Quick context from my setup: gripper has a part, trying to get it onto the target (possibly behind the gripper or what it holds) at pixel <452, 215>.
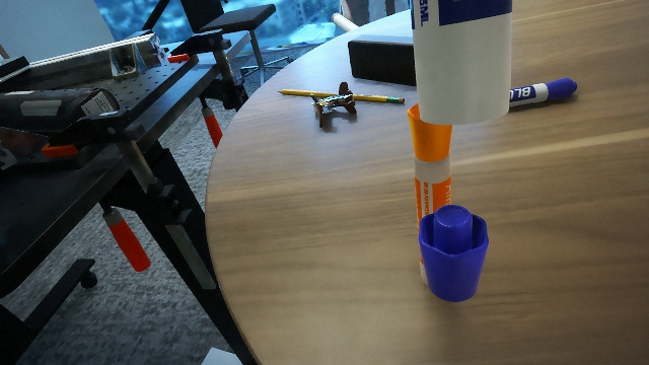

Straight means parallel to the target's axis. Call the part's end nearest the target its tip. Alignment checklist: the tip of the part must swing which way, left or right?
left

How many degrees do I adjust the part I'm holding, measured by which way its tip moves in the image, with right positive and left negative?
-3°

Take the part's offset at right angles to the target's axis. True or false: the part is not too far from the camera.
True

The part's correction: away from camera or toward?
Away from the camera.

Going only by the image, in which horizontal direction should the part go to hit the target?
Leftward

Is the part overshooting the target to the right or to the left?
right

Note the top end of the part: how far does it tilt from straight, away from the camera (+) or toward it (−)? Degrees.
14°

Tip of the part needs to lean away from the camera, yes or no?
Yes
